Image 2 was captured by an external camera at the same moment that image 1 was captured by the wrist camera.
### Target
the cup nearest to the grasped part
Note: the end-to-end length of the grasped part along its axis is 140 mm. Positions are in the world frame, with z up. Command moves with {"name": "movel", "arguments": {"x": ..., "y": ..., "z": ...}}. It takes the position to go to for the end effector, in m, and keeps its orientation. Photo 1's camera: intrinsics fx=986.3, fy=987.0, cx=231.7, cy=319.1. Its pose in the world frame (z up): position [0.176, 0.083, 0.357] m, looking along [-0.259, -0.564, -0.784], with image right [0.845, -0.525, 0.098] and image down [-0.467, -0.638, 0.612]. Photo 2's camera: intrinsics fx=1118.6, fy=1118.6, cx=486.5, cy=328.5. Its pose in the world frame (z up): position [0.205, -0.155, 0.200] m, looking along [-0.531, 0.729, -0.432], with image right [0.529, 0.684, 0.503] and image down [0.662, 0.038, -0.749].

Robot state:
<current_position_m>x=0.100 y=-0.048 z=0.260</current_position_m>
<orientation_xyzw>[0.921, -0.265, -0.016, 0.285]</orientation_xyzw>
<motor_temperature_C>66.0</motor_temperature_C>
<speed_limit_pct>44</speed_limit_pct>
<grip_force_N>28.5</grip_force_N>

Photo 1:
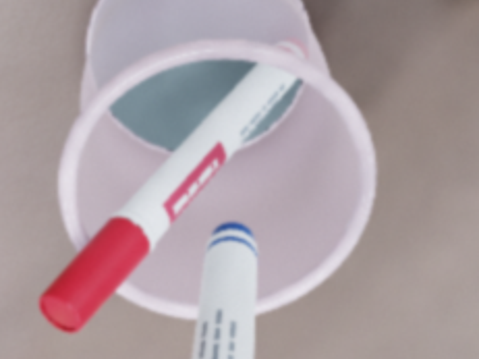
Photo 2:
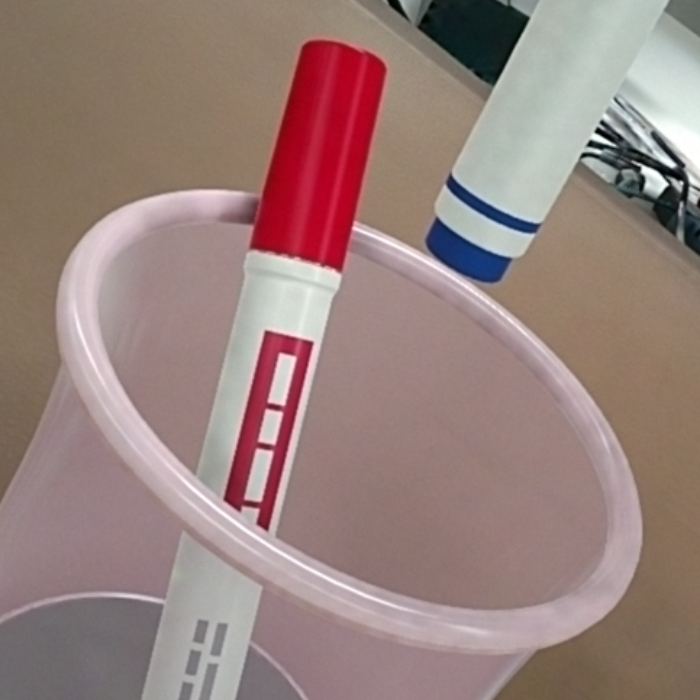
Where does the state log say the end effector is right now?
x=0.100 y=-0.048 z=0.260
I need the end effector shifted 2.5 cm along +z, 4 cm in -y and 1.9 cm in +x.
{"name": "movel", "arguments": {"x": 0.119, "y": -0.088, "z": 0.285}}
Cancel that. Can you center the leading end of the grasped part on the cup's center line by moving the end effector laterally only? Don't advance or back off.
{"name": "movel", "arguments": {"x": 0.099, "y": -0.047, "z": 0.260}}
